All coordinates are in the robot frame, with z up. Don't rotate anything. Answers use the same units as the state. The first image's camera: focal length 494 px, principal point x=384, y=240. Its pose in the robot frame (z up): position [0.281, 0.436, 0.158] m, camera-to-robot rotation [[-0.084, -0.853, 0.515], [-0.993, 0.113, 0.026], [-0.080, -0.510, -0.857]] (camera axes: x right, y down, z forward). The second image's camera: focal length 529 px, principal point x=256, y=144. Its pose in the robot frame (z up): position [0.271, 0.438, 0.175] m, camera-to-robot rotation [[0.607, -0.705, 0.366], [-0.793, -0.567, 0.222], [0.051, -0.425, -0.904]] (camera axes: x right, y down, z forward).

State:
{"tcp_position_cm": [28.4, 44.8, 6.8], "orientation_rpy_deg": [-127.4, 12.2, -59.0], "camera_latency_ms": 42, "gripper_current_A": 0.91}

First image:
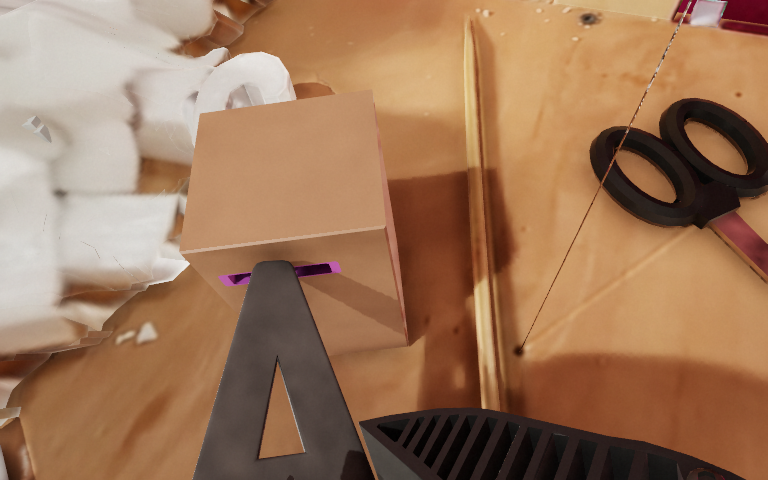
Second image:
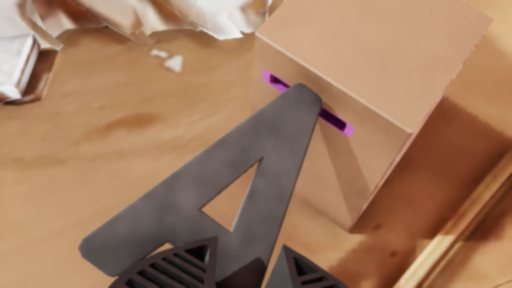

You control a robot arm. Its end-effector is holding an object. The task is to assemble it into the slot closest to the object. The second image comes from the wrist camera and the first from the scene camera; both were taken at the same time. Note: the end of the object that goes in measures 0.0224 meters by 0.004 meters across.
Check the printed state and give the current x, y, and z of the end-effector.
[28.4, 44.8, 6.8]
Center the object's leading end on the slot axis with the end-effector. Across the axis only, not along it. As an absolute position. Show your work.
Now at [28.4, 44.8, 6.8]
Move by [0.0, 0.1, -0.9]
x: 28.4 + 0.0 = 28.4
y: 44.8 + 0.1 = 44.9
z: 6.8 - 0.9 = 5.9
=> [28.4, 44.9, 5.9]
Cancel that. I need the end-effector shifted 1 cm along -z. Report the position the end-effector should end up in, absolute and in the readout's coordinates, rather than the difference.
[28.4, 44.8, 5.8]
